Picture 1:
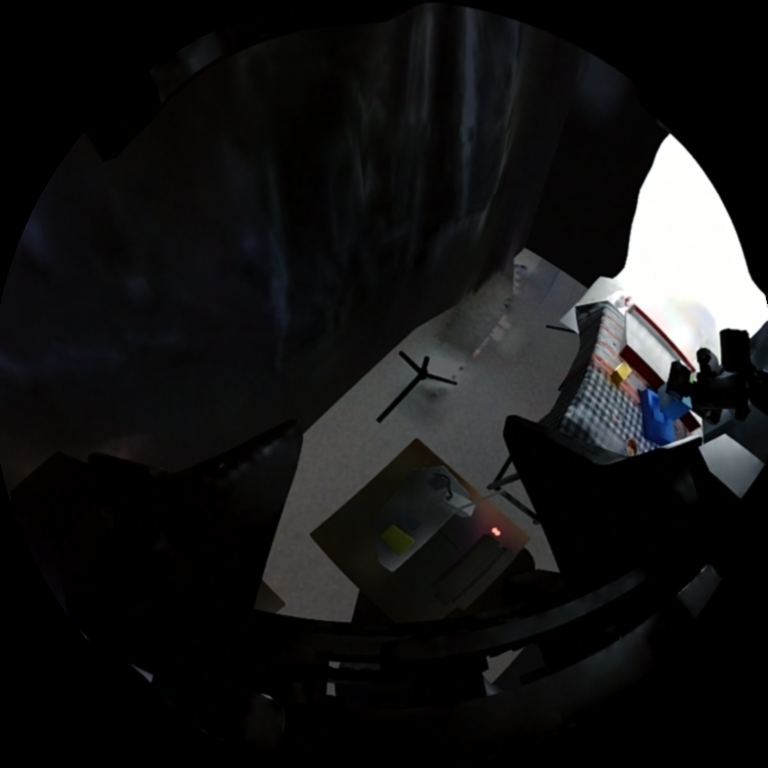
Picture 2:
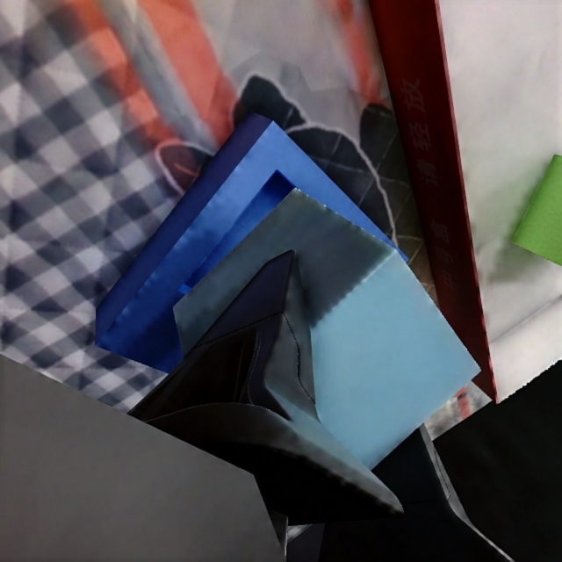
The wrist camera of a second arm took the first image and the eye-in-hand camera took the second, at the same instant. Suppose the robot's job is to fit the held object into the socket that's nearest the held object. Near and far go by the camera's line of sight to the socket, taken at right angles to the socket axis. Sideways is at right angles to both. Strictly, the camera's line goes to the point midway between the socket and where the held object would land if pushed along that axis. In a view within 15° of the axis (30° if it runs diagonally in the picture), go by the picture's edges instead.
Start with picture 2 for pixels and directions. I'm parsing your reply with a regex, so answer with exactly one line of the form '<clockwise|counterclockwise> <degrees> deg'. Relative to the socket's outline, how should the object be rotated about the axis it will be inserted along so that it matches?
counterclockwise 7 deg

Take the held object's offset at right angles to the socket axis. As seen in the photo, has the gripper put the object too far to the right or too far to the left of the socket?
It has put it too far to the left.

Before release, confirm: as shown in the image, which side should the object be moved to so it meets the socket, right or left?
Right

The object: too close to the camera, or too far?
Too close

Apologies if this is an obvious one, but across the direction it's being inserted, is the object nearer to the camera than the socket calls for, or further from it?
nearer

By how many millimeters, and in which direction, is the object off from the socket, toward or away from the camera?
6.2 mm toward the camera

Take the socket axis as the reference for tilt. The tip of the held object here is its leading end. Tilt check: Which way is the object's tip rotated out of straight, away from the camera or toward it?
The tip is rotated 4° away from the camera.

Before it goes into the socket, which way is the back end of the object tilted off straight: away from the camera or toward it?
The back end is tilted 4° toward the camera.
